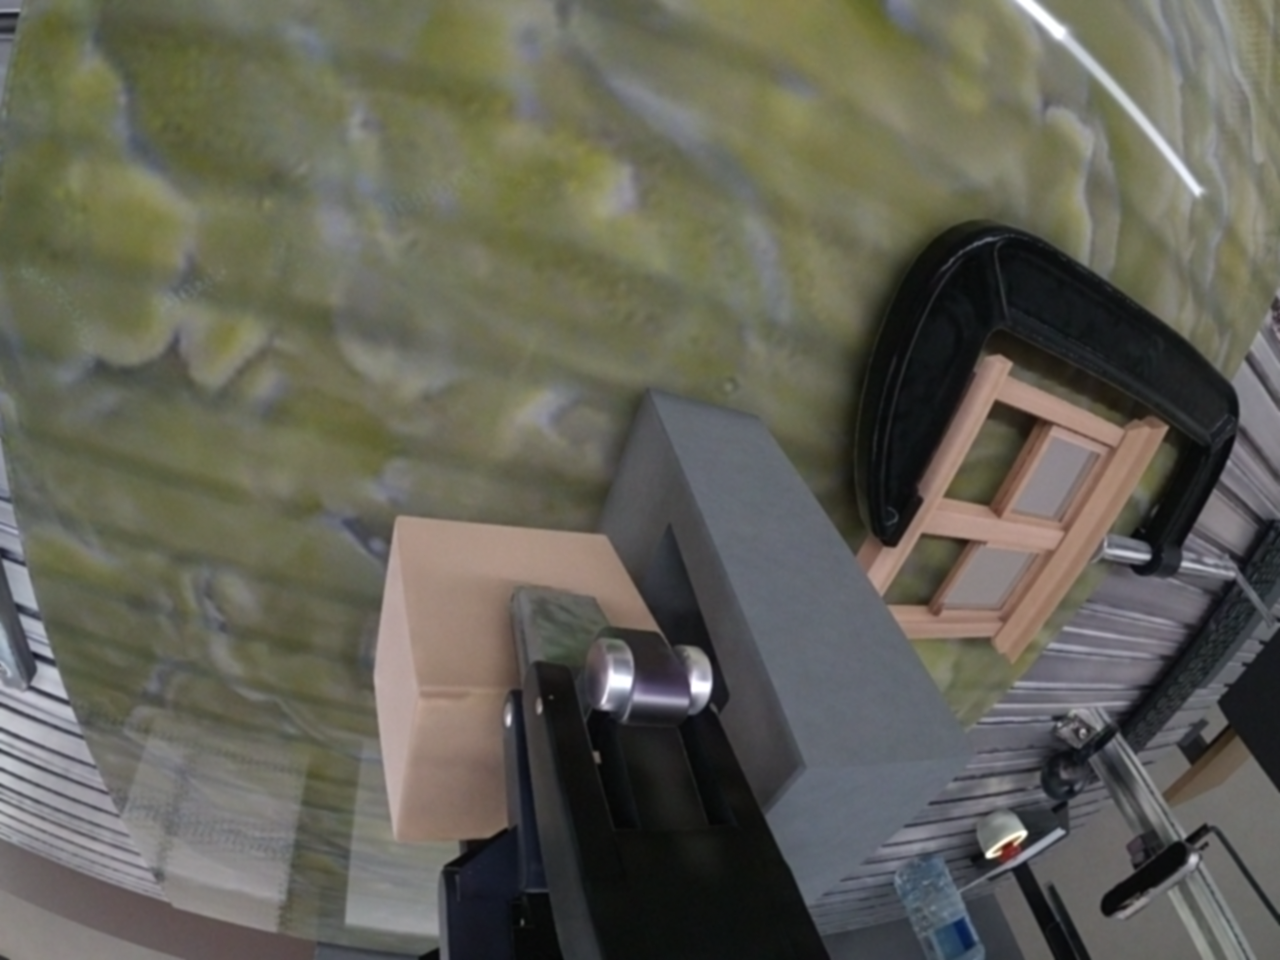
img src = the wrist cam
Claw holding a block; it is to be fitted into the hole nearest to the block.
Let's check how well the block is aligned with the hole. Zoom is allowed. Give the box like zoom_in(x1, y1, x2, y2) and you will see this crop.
zoom_in(350, 400, 910, 960)
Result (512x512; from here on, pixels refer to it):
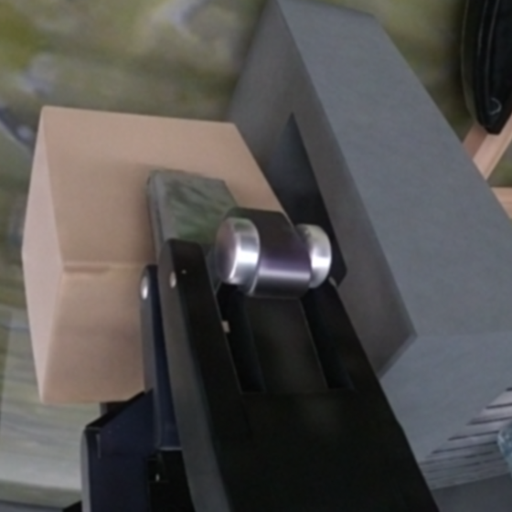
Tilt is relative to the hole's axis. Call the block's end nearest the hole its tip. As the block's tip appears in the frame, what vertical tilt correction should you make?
Tip tilted down
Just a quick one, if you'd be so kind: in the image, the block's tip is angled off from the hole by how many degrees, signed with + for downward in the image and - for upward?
-7°
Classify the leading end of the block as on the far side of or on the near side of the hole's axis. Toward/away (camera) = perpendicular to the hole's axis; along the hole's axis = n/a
far side
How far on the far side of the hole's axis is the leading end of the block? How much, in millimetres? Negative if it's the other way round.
15.2
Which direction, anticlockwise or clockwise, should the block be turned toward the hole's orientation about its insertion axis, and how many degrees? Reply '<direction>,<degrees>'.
clockwise,4
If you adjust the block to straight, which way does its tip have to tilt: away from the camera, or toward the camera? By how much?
Toward the camera, 9 degrees
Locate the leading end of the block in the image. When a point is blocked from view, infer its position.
(236, 257)
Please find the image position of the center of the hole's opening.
(276, 257)
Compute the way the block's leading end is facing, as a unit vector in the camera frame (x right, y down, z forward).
[0.87, 0.11, 0.48]
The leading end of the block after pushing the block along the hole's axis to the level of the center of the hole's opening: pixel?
(258, 259)
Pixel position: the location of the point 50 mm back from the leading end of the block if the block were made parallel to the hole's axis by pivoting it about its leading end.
(73, 236)
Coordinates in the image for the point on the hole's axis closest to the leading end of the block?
(252, 255)
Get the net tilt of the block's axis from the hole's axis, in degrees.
11 degrees
